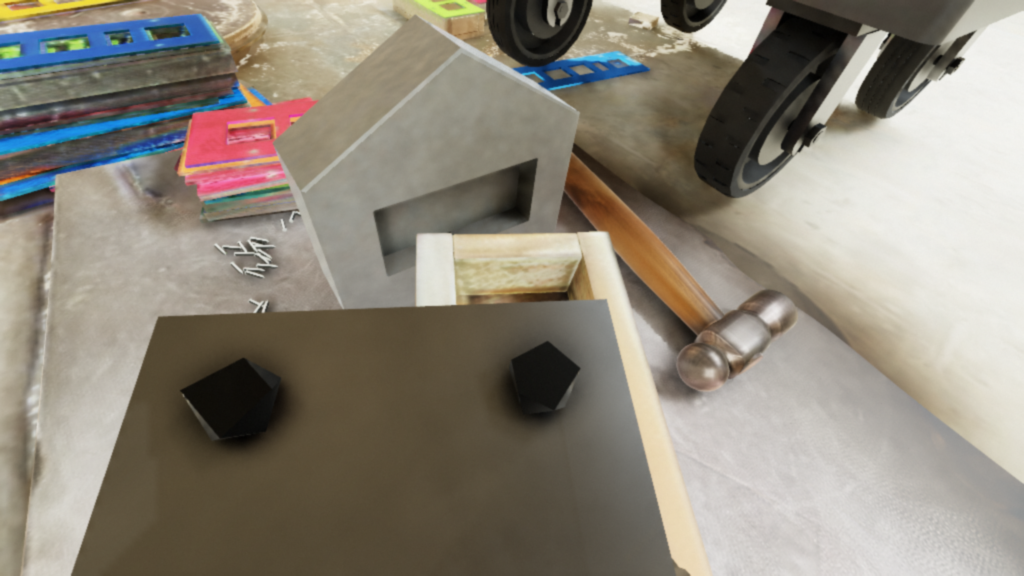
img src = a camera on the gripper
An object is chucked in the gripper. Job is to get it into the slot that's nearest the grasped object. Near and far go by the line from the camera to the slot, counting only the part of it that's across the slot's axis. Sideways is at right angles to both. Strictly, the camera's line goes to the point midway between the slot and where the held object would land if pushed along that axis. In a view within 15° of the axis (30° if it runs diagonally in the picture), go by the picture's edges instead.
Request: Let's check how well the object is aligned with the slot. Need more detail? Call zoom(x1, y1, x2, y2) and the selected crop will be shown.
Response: zoom(220, 110, 600, 490)
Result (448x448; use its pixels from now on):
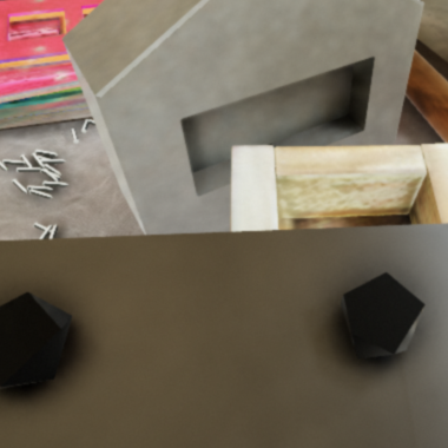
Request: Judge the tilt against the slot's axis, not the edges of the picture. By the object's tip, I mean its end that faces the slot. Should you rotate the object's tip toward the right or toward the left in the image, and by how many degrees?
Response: Toward the left, 27°
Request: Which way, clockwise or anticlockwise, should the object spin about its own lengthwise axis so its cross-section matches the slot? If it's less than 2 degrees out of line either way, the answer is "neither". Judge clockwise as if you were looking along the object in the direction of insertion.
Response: neither
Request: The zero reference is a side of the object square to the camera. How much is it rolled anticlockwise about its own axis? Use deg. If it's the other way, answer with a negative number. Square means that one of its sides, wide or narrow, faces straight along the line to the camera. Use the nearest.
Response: -12
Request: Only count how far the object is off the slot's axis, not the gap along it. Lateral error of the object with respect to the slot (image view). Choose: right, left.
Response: Right
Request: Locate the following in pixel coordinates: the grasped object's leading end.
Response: (342, 173)
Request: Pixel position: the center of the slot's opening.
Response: (287, 125)
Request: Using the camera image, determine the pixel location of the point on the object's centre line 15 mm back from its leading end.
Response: (347, 206)
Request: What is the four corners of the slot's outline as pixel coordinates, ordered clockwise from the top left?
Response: (179, 119), (375, 56), (364, 130), (197, 197)
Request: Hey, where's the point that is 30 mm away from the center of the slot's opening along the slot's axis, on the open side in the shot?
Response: (325, 169)
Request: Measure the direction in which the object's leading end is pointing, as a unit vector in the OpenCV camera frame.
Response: [-0.12, -0.85, 0.52]
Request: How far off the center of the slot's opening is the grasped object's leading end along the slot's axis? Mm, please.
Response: 36.4 mm
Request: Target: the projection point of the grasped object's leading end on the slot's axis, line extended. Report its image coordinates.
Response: (334, 179)
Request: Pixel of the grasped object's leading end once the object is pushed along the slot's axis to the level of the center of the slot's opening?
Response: (294, 121)
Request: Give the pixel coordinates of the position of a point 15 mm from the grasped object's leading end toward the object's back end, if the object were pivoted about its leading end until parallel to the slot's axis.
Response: (365, 198)
